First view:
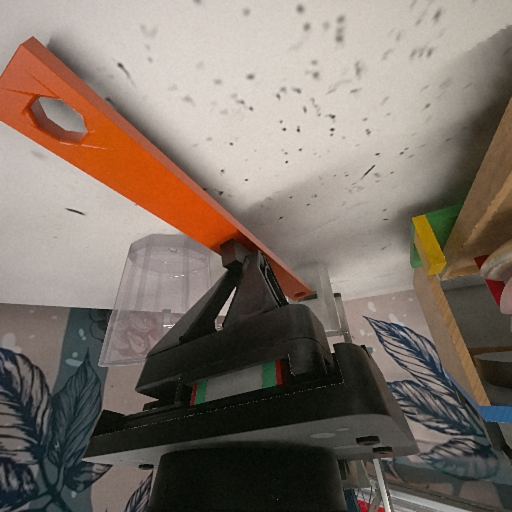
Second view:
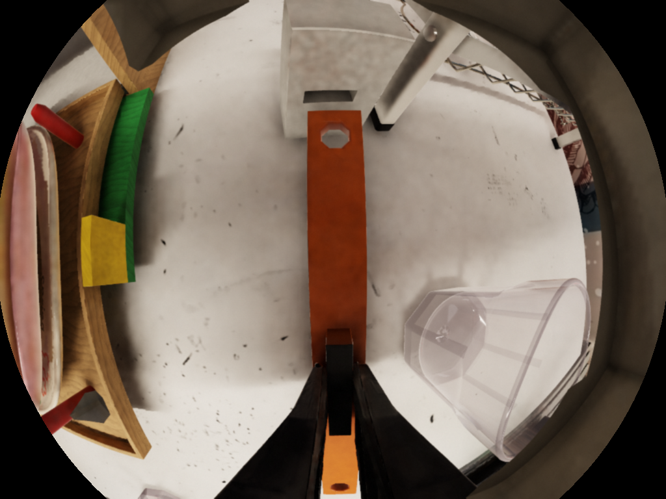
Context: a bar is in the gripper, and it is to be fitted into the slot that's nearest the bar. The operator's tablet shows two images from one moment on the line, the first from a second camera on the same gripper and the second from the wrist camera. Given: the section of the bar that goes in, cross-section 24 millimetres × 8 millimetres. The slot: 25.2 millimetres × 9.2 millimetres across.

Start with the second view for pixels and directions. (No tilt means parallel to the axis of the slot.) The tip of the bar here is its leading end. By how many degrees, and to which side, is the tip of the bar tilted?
11° to the right
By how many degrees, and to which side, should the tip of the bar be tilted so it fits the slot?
11° to the left
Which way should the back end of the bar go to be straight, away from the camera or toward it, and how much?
Toward the camera, 3 degrees.
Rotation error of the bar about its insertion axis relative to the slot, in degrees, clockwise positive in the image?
-12
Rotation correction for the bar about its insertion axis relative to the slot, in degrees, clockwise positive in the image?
+12
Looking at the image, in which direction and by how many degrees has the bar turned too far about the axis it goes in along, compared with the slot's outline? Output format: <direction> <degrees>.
counterclockwise 12
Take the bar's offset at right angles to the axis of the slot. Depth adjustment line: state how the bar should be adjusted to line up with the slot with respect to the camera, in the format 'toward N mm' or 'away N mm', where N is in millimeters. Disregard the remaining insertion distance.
toward 2 mm
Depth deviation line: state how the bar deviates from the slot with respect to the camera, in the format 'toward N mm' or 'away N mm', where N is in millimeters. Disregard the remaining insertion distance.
away 2 mm
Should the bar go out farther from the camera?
No
